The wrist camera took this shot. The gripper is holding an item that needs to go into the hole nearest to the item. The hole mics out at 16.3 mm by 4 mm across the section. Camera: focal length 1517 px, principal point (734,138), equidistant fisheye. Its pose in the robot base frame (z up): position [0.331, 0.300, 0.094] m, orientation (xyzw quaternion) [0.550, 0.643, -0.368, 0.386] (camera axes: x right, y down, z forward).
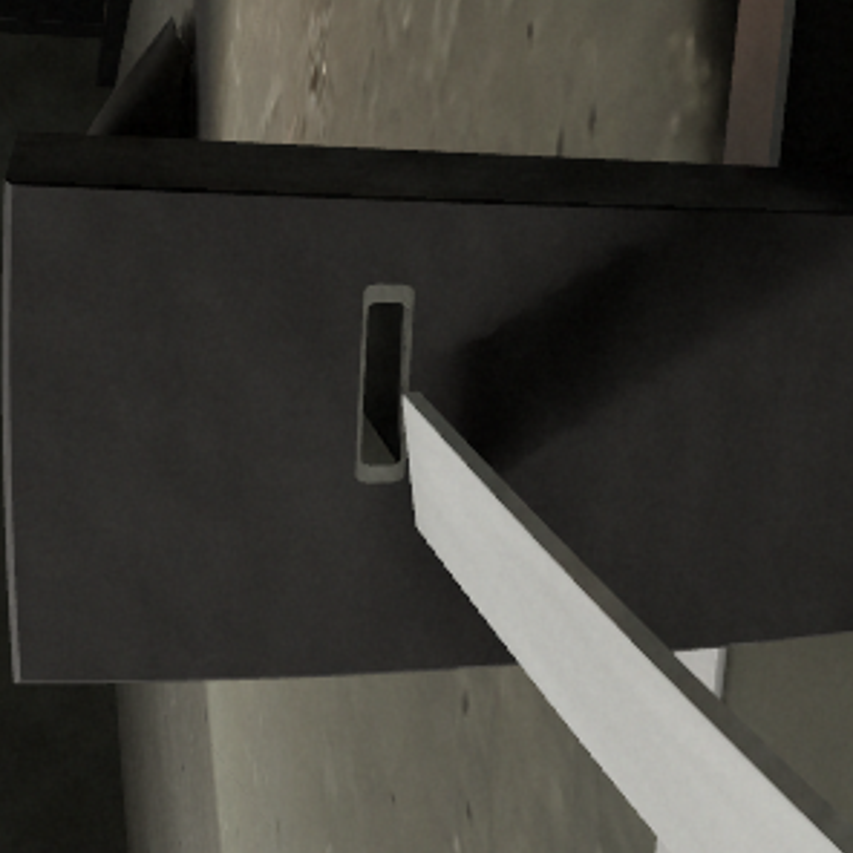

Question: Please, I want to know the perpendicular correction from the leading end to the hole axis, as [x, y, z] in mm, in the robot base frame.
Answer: [-7.0, 0.0, 3.3]
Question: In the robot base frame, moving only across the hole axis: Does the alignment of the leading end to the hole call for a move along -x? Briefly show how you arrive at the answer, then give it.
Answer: Move right ≈ -2.5 mm, along [-0.11, 0.00, -0.99]
Move toward the bottom of the picture ≈ -7.4 mm, along [0.99, 0.00, -0.11]
x: -2.5 × -0.11 + -7.4 × 0.99 = -7.1 mm
Answer: Yes
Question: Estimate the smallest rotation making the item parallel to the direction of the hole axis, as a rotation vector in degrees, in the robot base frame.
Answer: [2, 0, 0]
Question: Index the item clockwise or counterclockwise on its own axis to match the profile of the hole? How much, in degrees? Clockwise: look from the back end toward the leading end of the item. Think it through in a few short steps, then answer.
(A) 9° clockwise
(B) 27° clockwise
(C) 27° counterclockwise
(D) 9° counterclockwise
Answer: Across its leading end, its midline runs from (409,463) to (428,459)
Matched to the hole, that would run from (409,461) to (428,461)
So it's rolled about 9° counterclockwise
Answer: A
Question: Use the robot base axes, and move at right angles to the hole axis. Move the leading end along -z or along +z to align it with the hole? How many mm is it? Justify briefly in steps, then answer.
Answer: Move right ≈ -2.5 mm, along [-0.11, 0.00, -0.99]
Move toward the bottom of the picture ≈ -7.4 mm, along [0.99, 0.00, -0.11]
z: -2.5 × -0.99 + -7.4 × -0.11 = 3.3 mm
Answer: +z, 3.3 mm
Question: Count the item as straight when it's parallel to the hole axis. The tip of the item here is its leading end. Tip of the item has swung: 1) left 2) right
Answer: 1
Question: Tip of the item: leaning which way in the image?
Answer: Left
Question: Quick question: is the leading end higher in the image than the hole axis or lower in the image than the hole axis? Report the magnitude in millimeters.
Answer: Lower, 7.4 mm
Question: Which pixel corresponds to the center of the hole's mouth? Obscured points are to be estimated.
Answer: (384,385)
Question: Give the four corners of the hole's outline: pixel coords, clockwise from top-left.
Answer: (368,302), (409,302), (400,465), (360,465)
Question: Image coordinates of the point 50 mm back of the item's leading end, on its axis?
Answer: (617,694)
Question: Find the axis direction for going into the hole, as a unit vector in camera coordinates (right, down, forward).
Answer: [-0.42, -0.12, 0.90]
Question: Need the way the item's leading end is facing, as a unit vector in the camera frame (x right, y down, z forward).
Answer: [-0.45, -0.13, 0.88]
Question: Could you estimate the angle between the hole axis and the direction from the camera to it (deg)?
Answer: 20°
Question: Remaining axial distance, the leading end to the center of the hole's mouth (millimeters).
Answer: 2.2 mm
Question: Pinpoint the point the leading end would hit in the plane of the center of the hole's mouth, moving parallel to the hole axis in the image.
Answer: (413,454)
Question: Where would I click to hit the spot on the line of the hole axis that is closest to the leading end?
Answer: (389,391)
